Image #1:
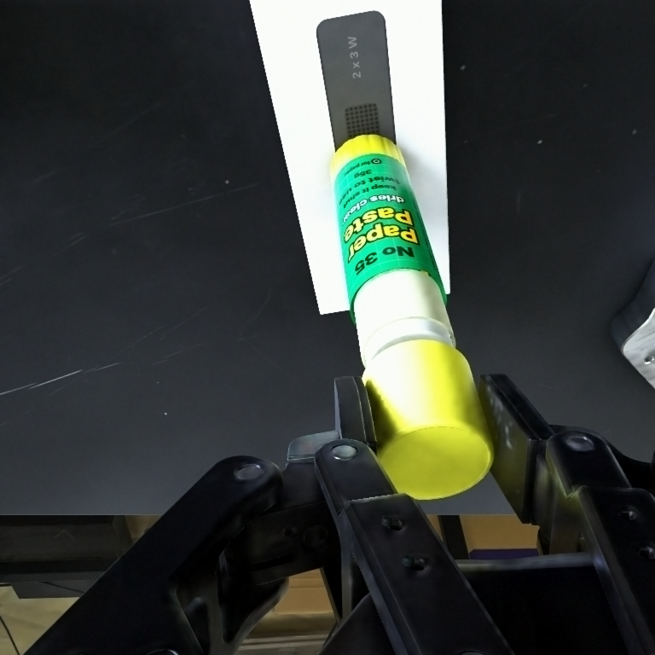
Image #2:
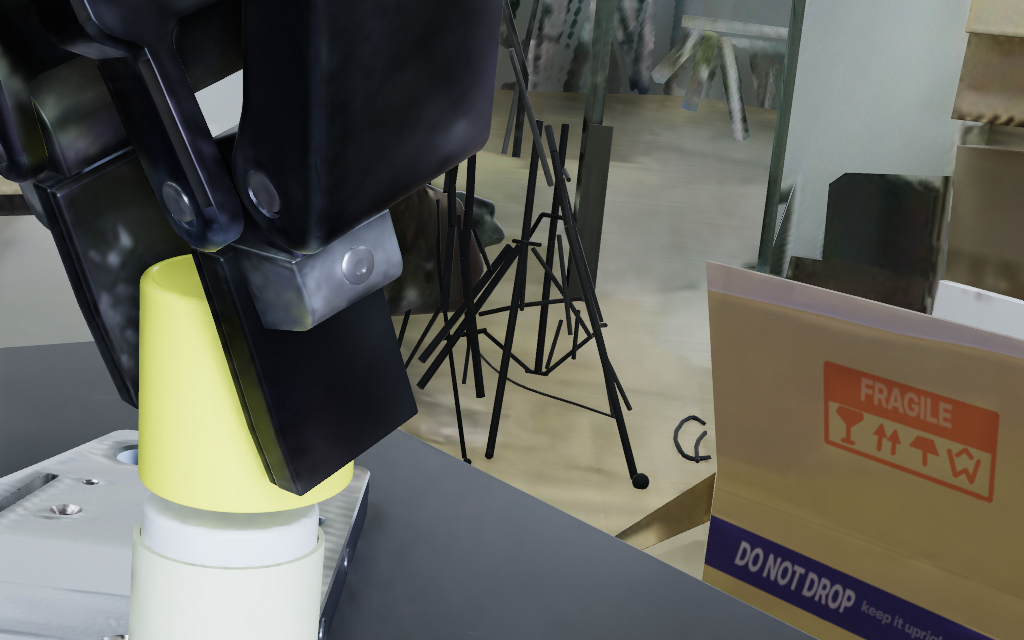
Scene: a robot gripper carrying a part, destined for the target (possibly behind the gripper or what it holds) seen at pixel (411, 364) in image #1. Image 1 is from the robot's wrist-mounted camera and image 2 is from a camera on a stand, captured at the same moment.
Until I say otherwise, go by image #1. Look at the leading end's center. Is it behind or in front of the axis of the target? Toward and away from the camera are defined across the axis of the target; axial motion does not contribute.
behind
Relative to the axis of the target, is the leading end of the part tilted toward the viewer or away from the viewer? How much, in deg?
away, 4.0 degrees
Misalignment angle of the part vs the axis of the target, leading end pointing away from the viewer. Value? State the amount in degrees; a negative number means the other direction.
4.0
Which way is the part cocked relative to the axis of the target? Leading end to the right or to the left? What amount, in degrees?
right, 0.6 degrees
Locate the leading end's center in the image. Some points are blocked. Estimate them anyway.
[415, 380]
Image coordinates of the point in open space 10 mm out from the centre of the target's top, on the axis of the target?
[417, 391]
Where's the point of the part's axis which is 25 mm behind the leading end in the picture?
[430, 451]
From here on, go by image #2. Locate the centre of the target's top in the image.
[232, 500]
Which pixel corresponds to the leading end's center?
[246, 470]
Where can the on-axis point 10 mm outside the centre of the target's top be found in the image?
[236, 433]
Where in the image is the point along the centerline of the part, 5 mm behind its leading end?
[247, 438]
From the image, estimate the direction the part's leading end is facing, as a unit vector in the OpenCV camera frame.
[-0.07, 0.96, 0.28]
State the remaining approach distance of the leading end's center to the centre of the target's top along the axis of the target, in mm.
3.7 mm
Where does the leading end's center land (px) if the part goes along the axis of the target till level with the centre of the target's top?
[245, 495]
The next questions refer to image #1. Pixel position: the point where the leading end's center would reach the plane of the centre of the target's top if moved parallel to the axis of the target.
[413, 371]
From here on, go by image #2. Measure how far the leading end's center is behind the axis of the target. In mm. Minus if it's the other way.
2.4
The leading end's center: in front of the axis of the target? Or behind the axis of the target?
behind
